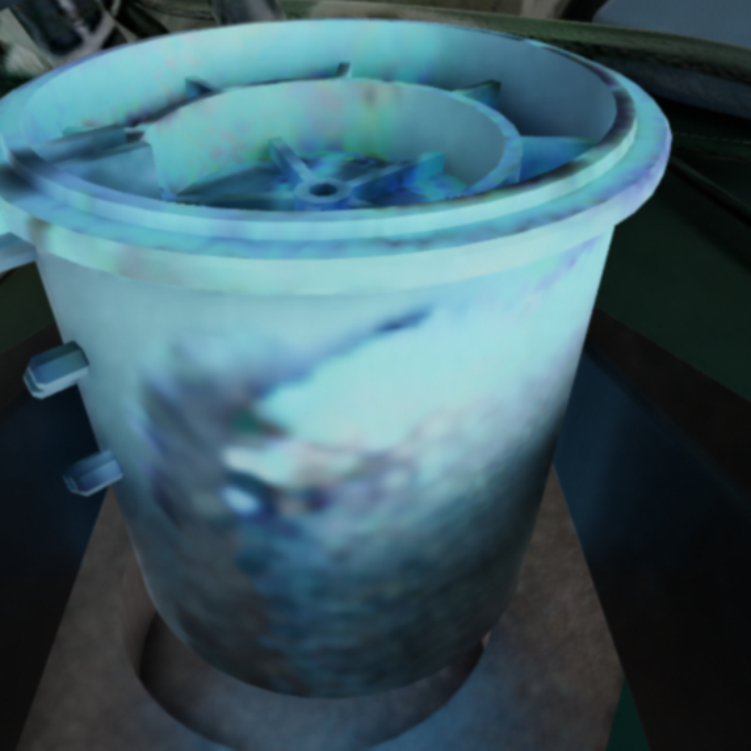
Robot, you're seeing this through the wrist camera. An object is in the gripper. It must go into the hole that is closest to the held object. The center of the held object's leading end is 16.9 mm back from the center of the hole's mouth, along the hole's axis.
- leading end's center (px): [332, 502]
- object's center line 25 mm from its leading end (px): [328, 357]
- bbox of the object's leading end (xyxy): [138, 377, 528, 701]
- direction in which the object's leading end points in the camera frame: [0.02, 0.80, 0.60]
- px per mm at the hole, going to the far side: 5.3
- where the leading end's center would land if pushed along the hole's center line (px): [334, 586]
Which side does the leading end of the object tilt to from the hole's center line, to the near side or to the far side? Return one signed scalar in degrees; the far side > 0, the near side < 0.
7
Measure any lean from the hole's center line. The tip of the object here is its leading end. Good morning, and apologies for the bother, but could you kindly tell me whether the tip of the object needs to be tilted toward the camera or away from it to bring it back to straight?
Toward
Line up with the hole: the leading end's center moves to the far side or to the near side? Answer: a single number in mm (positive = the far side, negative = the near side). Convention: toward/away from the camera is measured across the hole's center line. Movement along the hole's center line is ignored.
4.4
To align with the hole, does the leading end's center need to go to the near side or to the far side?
far side
